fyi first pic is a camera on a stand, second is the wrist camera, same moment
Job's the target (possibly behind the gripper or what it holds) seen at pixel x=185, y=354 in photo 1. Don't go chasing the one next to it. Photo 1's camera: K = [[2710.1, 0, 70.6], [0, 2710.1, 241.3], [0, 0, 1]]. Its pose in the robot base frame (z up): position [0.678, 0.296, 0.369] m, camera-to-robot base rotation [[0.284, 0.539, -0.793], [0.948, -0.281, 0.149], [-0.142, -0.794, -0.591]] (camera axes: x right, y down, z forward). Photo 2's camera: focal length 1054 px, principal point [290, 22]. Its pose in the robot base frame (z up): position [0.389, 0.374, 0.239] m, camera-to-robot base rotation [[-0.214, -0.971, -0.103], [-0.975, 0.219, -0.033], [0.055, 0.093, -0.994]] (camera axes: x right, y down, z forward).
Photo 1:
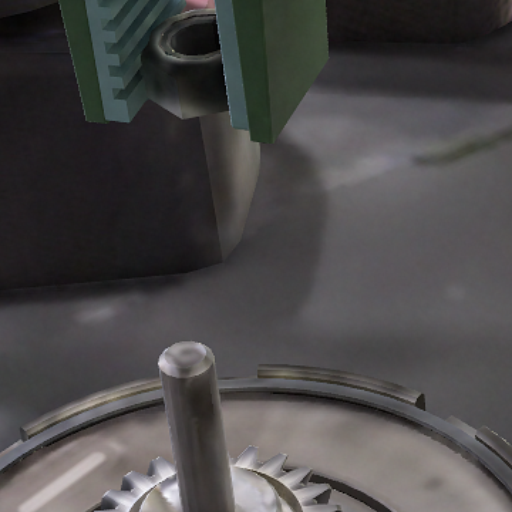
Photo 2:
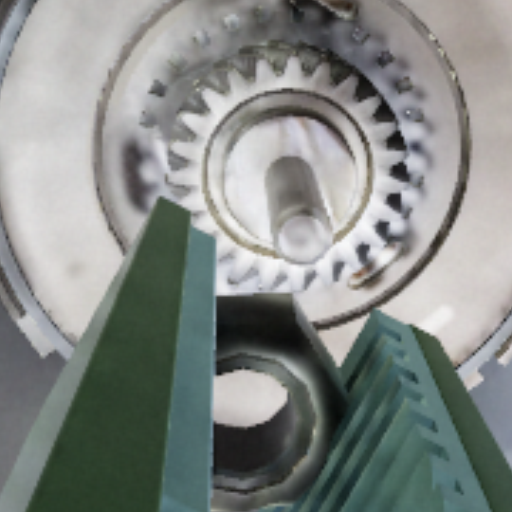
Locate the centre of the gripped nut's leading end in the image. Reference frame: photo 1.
[207, 83]
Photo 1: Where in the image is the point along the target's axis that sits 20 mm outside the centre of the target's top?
[170, 257]
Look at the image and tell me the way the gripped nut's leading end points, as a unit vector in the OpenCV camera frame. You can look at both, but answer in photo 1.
[0.15, 0.80, 0.58]
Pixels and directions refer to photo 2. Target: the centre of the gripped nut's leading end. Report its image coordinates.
[241, 380]
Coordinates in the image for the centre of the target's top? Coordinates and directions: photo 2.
[303, 238]
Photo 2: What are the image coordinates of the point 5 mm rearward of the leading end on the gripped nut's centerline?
[242, 405]
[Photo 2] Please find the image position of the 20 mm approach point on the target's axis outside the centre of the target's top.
[313, 285]
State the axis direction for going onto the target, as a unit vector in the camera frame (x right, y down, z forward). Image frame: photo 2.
[-0.05, -0.09, 0.99]
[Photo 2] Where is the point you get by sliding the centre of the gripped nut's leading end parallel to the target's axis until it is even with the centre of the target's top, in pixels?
[238, 221]
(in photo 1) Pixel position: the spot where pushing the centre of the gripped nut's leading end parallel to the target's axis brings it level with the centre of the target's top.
[243, 355]
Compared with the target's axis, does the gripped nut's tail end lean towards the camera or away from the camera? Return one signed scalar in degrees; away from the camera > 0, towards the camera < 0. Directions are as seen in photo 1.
1
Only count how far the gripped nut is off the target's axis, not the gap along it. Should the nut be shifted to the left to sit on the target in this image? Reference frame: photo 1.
Yes
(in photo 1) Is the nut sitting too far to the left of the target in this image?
No
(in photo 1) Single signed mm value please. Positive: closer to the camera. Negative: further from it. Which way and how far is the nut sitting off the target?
2
